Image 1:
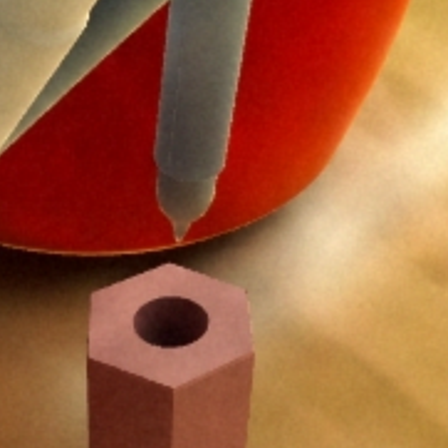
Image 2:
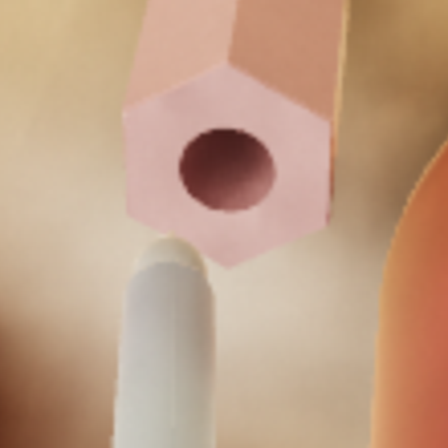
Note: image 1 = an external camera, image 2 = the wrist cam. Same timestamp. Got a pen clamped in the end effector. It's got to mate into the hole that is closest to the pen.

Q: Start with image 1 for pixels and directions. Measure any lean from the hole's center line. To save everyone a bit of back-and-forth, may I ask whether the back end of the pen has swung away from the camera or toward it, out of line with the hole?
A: Toward
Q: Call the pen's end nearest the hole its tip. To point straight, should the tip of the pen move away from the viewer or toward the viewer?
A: toward
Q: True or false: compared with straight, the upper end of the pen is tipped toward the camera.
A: True
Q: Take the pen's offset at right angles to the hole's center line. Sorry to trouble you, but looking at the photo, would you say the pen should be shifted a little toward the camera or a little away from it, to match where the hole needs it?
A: toward
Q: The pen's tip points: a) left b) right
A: a
